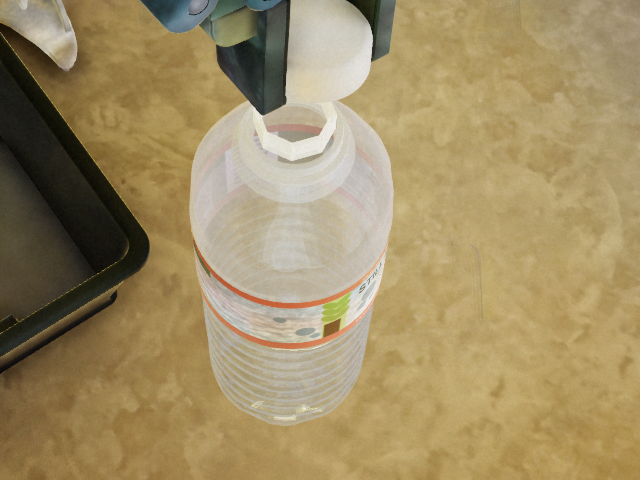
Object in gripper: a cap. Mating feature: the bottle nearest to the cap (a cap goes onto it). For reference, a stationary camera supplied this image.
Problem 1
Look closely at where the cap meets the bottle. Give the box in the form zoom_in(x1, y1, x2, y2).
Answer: zoom_in(130, 0, 380, 250)
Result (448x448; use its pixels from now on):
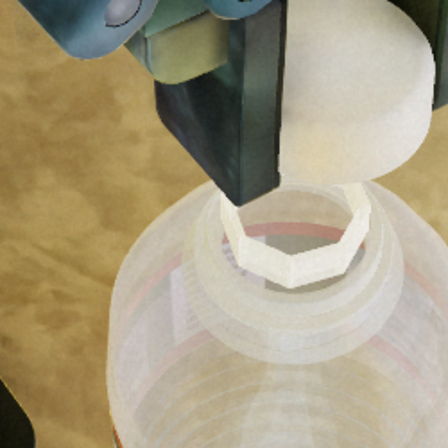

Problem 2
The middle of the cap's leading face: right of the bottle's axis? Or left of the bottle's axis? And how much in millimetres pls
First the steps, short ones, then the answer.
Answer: Lower end at [330, 108], bottle at [295, 199]
Gap along the axis ≈ 31.1 mm
Pushed straight on, it lands at [324, 225]
Its miss has a component of 29.6 px right
Scale that way ≈ 6.54 px/mm
Offset = 29.6 / 6.54 = 4.5 mm
So: 4.5 mm right

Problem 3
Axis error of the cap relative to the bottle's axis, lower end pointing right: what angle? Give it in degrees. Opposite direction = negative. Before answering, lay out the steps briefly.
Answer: Lower end at [330, 108]
10 mm back along its center line: [334, 59]
If it were straight, that would be at [333, 66]
The difference has a component of 0.6 px right
At about 7.35 px/mm, that's 0.6 / 7.35 = 0.1 mm
Its top leans asin(0.1 / 10) = 1° that way, so its lower end points left
So: -1

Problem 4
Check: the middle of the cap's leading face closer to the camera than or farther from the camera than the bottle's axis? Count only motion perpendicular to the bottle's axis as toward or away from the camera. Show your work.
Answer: Lower end at [330, 108], bottle at [295, 199]
Gap along the axis ≈ 31.1 mm
Pushed straight on, it lands at [324, 225]
Its miss has a component of 24.7 px closer to the camera
Scale that way ≈ 5.57 px/mm
Offset = 24.7 / 5.57 = 4.4 mm
So: Closer

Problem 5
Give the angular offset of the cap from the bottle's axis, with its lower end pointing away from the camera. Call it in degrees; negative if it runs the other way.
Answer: -7

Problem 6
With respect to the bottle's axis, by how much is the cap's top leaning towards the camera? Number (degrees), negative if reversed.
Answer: -7
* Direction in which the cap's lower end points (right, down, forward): [-0.05, 0.56, 0.83]
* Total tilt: 7°
